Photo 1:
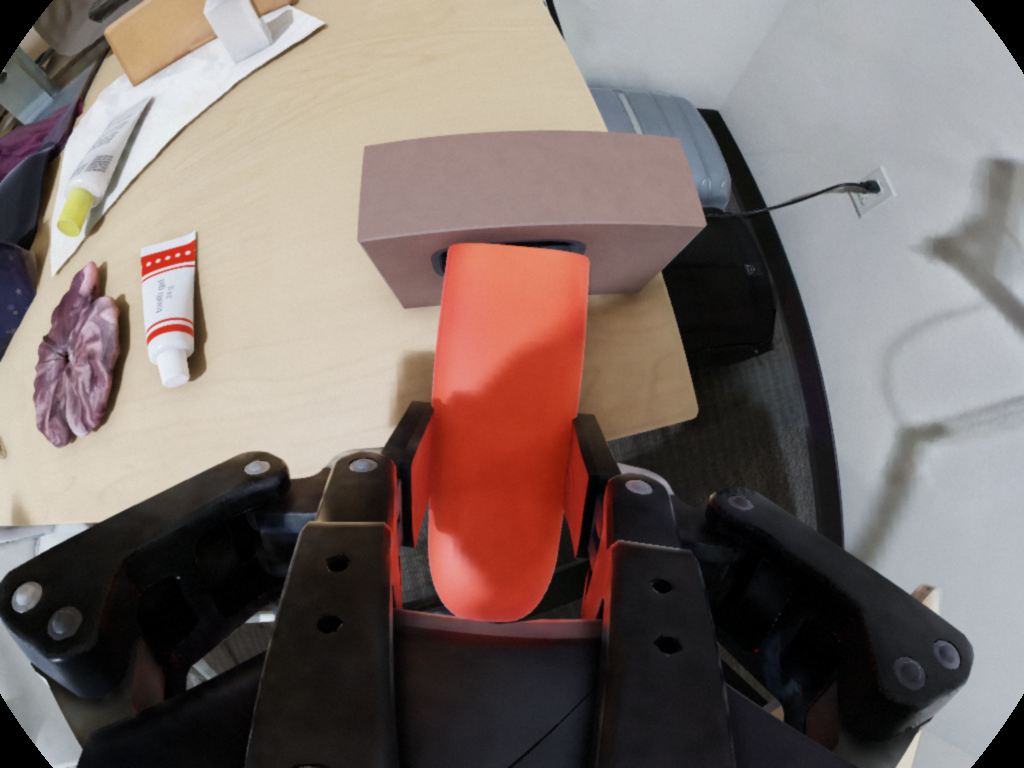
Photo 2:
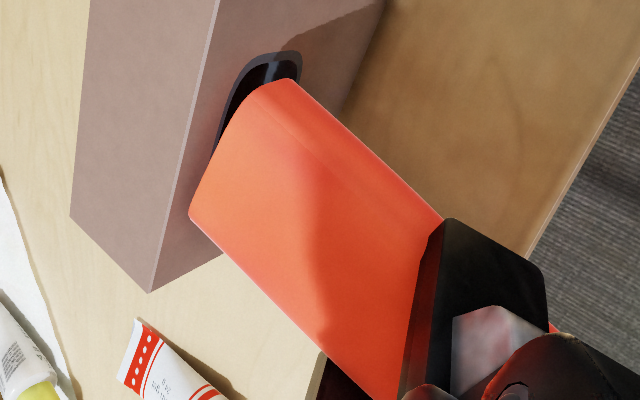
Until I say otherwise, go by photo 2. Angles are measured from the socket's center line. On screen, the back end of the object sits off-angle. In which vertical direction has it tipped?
Down
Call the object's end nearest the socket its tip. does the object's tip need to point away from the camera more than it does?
yes
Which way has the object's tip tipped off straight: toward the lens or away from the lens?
Toward the lens, by 10°.
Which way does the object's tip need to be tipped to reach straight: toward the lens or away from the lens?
Away from the lens, by 10°.
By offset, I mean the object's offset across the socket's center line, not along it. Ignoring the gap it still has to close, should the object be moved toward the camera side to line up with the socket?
No
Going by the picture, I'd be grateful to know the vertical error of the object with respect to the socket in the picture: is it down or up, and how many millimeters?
Down, 3.4 mm
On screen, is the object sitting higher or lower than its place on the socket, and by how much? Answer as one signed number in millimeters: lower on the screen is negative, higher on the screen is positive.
-3.4 mm
